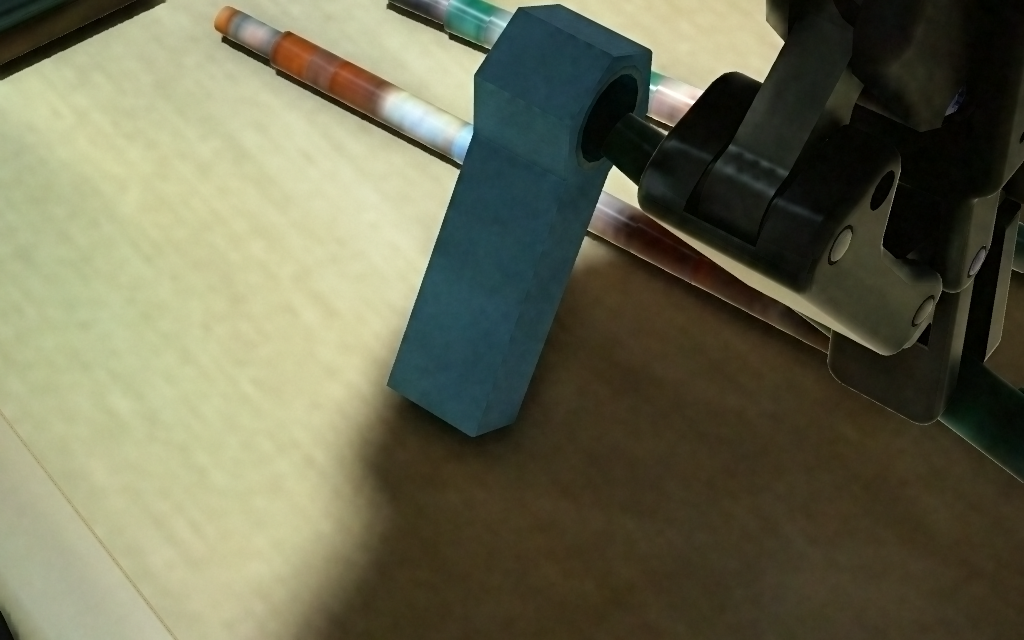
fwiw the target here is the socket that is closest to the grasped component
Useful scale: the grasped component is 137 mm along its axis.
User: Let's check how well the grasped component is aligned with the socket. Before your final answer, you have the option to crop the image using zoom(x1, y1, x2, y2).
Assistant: zoom(540, 30, 730, 220)
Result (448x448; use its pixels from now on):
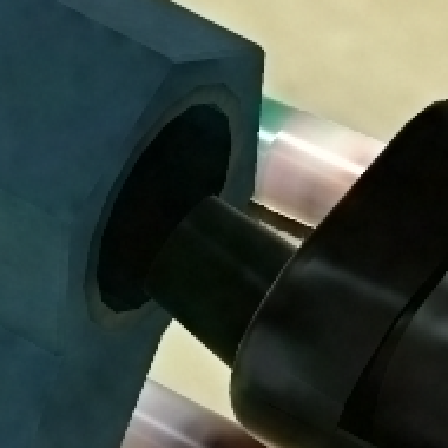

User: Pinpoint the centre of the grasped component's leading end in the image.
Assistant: (177, 242)

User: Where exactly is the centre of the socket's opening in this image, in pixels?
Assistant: (164, 208)

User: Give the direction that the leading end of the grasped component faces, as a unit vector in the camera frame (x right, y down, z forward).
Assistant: [-0.77, -0.60, 0.22]

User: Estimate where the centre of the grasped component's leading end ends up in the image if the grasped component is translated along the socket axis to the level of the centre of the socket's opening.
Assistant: (158, 232)

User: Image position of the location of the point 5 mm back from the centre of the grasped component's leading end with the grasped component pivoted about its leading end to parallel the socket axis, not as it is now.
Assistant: (232, 271)

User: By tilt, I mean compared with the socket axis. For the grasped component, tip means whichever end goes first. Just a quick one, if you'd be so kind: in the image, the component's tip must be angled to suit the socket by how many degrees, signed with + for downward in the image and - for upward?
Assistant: +9°

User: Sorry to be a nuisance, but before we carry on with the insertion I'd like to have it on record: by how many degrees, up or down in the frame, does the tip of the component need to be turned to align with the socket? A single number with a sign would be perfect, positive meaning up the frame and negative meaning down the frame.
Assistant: -9°

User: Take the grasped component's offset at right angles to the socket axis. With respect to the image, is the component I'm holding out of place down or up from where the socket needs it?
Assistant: down

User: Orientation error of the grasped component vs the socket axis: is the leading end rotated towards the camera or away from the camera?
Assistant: Towards

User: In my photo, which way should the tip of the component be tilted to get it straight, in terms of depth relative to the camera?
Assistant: Away from the camera

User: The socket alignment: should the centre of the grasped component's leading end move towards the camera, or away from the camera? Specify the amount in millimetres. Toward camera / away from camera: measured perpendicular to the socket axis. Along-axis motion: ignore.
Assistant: Towards, 1 mm

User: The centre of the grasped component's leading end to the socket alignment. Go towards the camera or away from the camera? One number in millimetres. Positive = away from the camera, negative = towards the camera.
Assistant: -1
